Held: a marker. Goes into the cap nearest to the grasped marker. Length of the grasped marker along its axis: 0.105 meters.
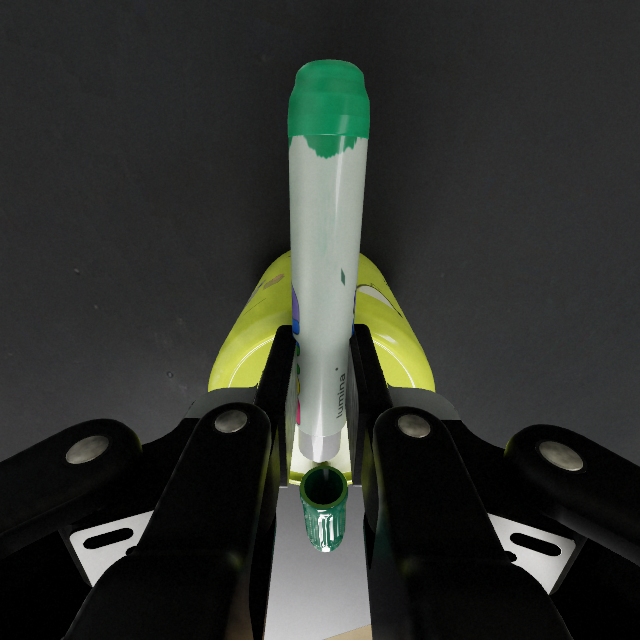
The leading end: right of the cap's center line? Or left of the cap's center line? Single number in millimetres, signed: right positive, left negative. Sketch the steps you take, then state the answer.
Leading end at (318, 460), cap at (323, 485)
Gap along the axis ≈ 21.3 mm
Pushed straight in, it lands at (321, 501)
Its miss has a component of 3.4 px left
Scale that way ≈ 2.69 px/mm
Offset = 3.4 / 2.69 = 1.3 mm
So: -1.3

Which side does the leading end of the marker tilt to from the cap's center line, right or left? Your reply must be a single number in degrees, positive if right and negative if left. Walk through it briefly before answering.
Leading end at (318, 460)
50 mm back along its center line: (322, 326)
If it were straight, that would be at (310, 327)
The difference has a component of 11.4 px right
At about 3.8 px/mm, that's 11.4 / 3.8 = 3.0 mm
Its back end leans asin(3.0 / 50) = 3° that way, so its leading end points left
So: -3

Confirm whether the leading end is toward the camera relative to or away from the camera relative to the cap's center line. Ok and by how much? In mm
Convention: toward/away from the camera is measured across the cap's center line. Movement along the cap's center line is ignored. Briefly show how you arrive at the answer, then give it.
Leading end at (318, 460), cap at (323, 485)
Gap along the axis ≈ 21.3 mm
Pushed straight in, it lands at (321, 501)
Its miss has a component of 15.8 px toward the camera
Scale that way ≈ 2.52 px/mm
Offset = 15.8 / 2.52 = 6.3 mm
So: 6.3 mm toward

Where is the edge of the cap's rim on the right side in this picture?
(343, 484)

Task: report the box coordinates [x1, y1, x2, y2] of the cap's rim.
[304, 468, 343, 504]

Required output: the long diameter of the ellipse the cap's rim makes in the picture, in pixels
39

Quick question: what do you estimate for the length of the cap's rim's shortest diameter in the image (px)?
35

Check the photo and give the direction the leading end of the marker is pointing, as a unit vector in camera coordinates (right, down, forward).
[-0.02, 0.90, 0.43]

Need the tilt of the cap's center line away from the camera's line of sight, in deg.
36

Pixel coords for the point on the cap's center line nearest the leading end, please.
(321, 445)
